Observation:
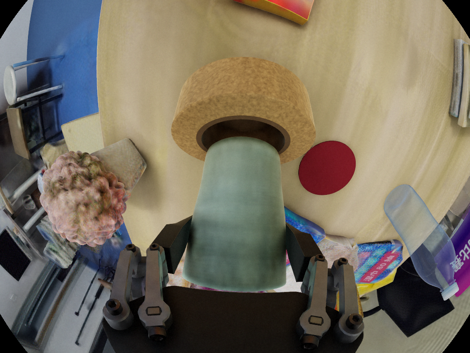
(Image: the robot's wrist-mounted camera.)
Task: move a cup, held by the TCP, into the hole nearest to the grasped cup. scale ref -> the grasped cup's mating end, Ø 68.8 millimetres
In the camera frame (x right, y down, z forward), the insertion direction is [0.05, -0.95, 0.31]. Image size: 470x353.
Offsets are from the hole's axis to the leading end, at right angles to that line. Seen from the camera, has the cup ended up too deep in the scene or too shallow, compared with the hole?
Too deep
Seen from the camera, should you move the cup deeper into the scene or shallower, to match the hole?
Shallower
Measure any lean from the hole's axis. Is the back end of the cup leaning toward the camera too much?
Yes
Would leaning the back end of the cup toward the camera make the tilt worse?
Yes
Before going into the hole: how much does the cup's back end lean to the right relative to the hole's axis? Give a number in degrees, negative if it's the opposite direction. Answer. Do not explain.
-1
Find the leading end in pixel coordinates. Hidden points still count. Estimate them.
[243, 154]
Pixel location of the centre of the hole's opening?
[243, 143]
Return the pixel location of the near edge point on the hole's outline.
[243, 118]
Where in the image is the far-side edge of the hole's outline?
[242, 159]
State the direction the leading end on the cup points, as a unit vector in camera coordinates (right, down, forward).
[0.07, -0.92, 0.38]
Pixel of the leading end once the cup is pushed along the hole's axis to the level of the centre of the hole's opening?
[243, 152]
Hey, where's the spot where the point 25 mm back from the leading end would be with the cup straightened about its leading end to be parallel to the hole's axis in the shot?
[242, 180]
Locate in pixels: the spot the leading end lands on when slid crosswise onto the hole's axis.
[242, 146]
